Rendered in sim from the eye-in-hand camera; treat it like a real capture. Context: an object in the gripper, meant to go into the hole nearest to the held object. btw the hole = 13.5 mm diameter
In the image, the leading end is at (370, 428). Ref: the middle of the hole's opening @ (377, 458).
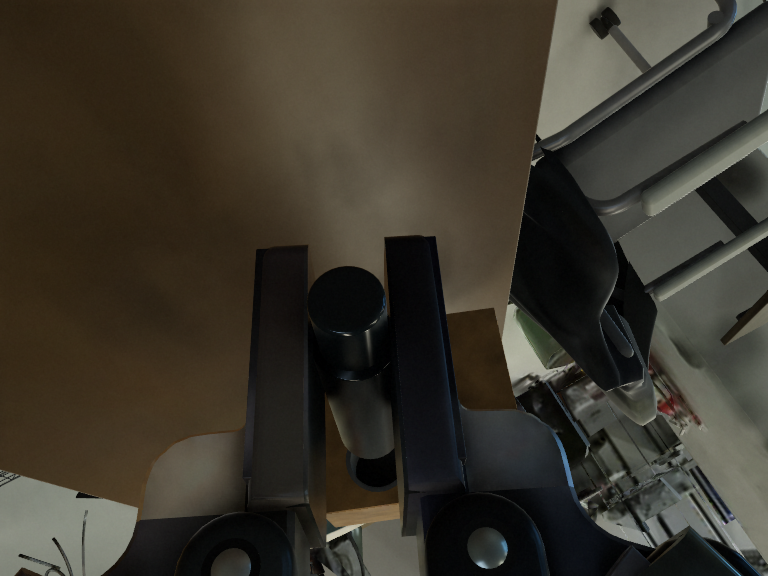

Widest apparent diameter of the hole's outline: 56 px
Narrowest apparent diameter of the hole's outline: 54 px
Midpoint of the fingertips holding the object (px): (349, 281)
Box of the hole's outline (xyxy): [350, 431, 405, 487]
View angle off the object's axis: 16.5 degrees
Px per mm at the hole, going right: 4.1
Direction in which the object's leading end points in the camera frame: [0.04, 0.48, 0.88]
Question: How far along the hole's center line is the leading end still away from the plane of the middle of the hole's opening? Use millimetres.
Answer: Unclear when looking along the axis: roughly 27 to 44 mm. A side view would help.
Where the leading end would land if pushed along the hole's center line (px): (382, 466)
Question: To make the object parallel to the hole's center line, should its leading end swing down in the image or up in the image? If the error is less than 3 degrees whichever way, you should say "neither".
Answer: neither
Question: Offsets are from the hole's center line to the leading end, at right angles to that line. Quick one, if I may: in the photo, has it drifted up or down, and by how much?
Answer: Down, 1.9 mm
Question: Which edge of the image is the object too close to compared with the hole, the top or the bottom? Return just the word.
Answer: bottom
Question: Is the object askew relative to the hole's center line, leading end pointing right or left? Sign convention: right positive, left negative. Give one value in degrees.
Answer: -1.3
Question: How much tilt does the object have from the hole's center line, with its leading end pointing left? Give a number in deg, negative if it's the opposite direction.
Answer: 1.3
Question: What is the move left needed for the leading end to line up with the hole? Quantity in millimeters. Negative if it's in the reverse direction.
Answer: 1.1
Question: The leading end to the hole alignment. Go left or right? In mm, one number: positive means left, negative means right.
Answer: 1.1
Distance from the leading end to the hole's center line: 2.2 mm
